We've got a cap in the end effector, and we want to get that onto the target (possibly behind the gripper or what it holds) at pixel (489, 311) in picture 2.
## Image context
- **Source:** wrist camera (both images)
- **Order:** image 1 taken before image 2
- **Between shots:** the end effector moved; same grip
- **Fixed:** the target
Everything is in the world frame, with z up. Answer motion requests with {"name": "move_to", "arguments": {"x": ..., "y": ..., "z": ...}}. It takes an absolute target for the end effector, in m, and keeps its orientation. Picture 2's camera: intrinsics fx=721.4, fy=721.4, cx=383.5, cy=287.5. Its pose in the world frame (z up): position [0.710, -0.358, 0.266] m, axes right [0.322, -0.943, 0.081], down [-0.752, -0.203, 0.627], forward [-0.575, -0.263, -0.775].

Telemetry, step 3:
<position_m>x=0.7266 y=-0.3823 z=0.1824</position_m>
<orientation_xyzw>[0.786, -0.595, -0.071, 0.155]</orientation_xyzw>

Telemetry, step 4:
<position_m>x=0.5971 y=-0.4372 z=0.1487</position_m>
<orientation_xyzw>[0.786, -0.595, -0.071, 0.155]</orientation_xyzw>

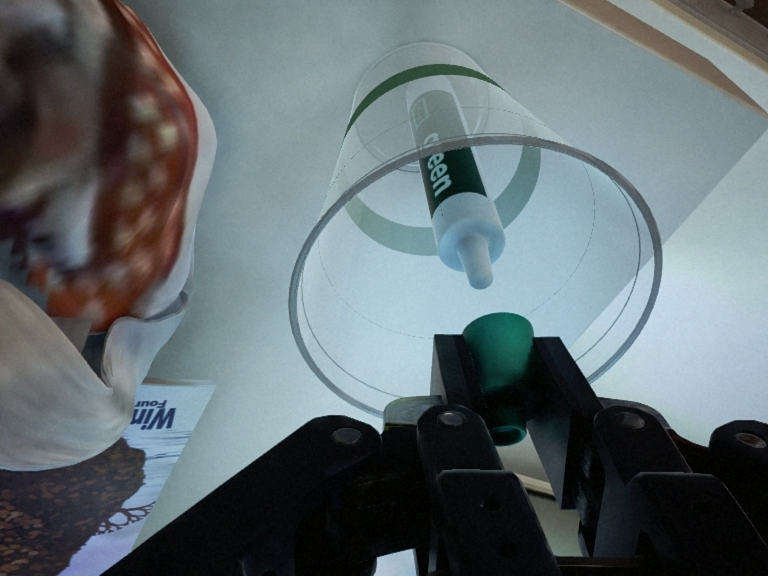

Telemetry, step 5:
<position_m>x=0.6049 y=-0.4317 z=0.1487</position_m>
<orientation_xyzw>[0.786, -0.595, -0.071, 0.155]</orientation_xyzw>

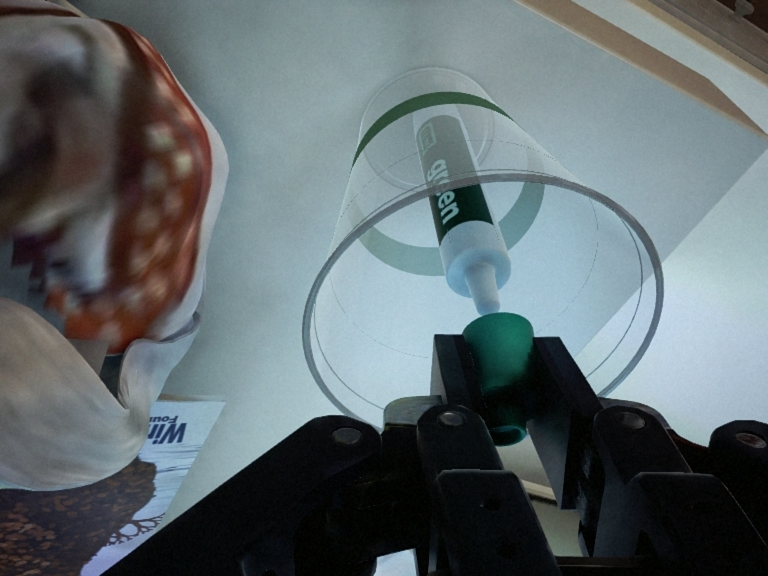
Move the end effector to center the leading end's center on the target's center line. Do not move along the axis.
{"name": "move_to", "arguments": {"x": 0.6036, "y": -0.4326, "z": 0.1487}}
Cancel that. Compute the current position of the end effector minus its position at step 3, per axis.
x=-0.1217 y=-0.0494 z=-0.0337
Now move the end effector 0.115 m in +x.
{"name": "move_to", "arguments": {"x": 0.7199, "y": -0.4317, "z": 0.1487}}
